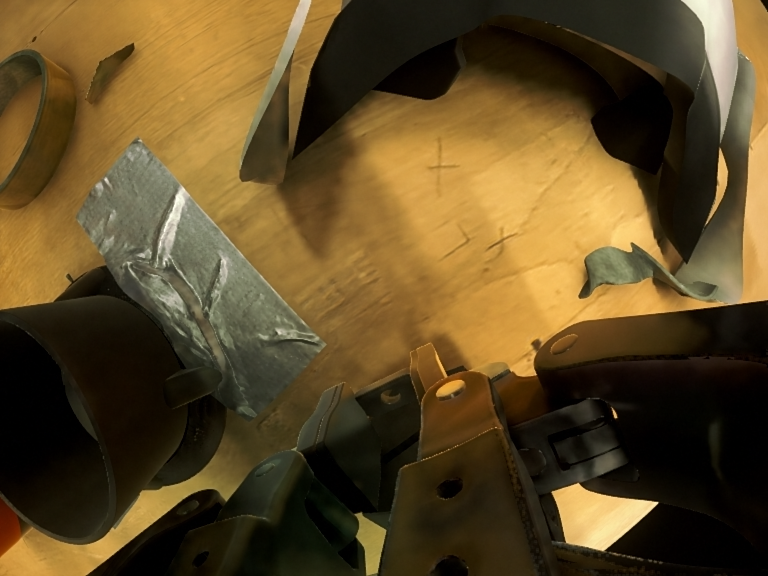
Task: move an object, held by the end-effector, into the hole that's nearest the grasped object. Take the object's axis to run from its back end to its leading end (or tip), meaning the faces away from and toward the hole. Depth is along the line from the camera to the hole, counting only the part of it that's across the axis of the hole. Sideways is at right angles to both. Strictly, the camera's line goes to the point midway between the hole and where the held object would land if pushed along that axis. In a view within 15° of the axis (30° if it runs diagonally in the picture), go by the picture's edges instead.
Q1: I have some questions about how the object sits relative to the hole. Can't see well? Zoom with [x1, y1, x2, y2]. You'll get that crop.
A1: [330, 330, 490, 490]
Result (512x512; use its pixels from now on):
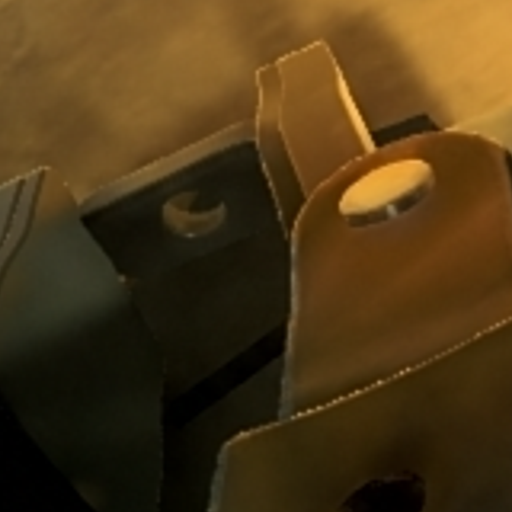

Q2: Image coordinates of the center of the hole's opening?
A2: (275, 342)

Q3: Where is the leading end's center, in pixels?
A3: (228, 235)

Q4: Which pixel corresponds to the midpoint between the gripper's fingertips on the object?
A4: (204, 216)

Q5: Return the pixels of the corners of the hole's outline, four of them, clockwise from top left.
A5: (167, 404), (373, 252), (388, 274), (176, 429)

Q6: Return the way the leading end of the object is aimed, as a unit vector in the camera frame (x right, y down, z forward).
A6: [0.59, 0.73, 0.34]

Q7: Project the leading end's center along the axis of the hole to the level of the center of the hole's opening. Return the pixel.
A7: (286, 294)

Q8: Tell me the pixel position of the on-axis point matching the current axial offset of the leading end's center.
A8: (214, 285)

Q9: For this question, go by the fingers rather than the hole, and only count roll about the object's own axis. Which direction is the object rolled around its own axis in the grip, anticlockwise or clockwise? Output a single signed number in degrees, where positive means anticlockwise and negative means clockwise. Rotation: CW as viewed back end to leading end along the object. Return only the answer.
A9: -13.3

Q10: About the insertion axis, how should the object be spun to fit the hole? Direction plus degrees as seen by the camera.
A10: CCW 21.9°

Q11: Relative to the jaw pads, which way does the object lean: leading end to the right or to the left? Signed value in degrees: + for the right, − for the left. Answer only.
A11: 9.6

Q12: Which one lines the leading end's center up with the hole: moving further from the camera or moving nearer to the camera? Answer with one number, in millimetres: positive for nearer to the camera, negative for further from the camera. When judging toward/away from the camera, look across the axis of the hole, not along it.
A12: 3.8

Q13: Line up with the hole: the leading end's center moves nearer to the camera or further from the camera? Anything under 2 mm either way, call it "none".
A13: nearer

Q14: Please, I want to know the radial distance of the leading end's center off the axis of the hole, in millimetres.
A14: 5.5 mm
